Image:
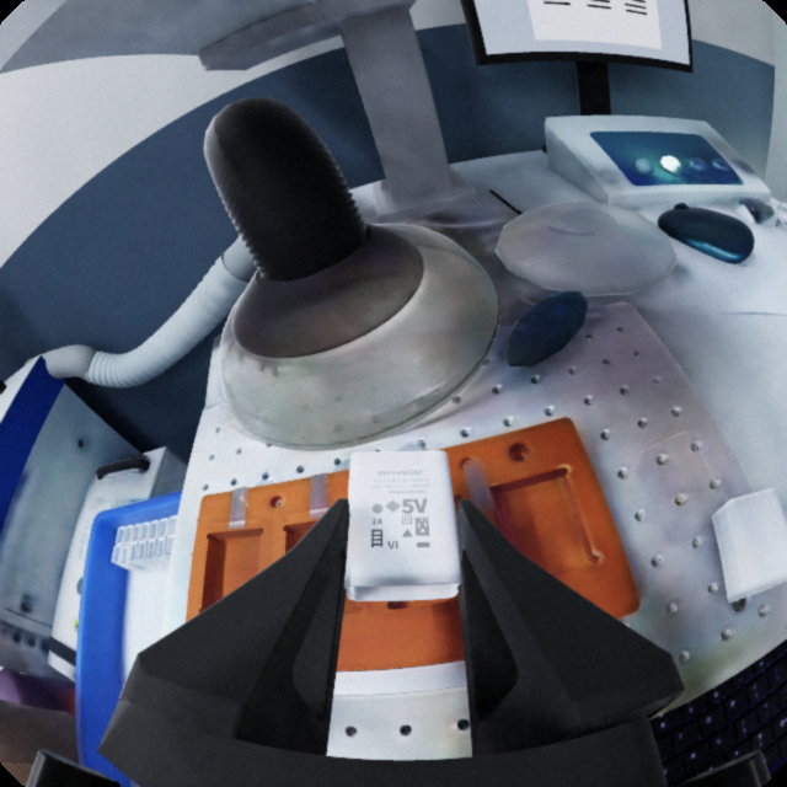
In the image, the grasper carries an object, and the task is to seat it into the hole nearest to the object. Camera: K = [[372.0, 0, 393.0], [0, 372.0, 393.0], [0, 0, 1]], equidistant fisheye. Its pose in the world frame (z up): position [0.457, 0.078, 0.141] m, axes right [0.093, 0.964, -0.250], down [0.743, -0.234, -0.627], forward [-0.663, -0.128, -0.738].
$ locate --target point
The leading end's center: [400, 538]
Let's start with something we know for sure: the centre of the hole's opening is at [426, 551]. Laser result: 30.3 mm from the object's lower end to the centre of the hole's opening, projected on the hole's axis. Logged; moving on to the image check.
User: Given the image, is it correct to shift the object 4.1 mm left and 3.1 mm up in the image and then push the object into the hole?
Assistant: No. That move goes the wrong way. Swing the object's back end 14.7 degrees left and 2.3 degrees down in the image, pivoting on its leading end. Roll it 3.9 degrees counterclockwise, as seen from its back end. Shift the object 4.1 mm right and 3.1 mm up in the image. Then push it straight in.

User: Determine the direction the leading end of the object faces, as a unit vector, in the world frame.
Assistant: [0.02, -0.26, -0.97]

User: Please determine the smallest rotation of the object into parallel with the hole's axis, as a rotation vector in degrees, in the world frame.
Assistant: [15, 1, 0]

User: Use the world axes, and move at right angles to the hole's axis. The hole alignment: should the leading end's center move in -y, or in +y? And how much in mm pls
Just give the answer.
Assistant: 4.4 mm +y

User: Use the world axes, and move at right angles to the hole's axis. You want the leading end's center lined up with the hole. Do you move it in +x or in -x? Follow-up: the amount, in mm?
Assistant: 2.7 mm -x

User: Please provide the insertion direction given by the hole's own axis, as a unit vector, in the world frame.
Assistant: [0.00, 0.00, -1.00]
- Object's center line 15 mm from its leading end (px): [401, 522]
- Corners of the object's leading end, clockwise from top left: [355, 482], [440, 481], [451, 598], [352, 600]
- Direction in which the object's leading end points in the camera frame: [0.00, 0.68, 0.74]
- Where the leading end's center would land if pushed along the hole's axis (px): [417, 558]
